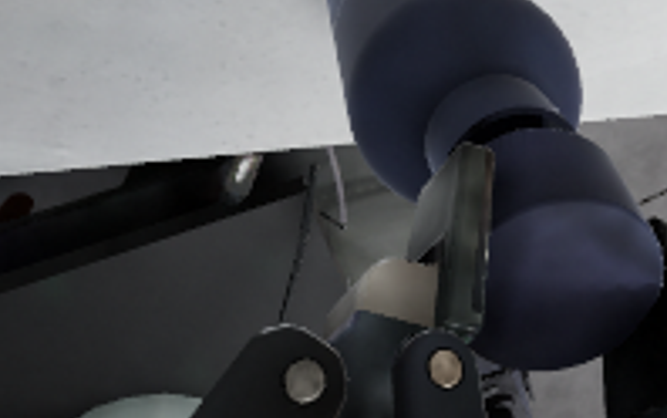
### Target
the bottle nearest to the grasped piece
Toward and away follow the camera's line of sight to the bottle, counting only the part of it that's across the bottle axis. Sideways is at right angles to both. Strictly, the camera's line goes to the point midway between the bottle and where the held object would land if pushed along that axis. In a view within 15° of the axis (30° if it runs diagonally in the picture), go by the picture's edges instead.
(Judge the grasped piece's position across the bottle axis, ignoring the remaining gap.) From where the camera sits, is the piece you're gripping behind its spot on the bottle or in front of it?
Behind
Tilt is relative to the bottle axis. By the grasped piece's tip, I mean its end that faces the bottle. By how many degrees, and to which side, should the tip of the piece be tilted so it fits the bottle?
9° to the left
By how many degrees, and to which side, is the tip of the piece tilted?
9° to the right
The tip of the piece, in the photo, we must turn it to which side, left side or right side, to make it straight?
left
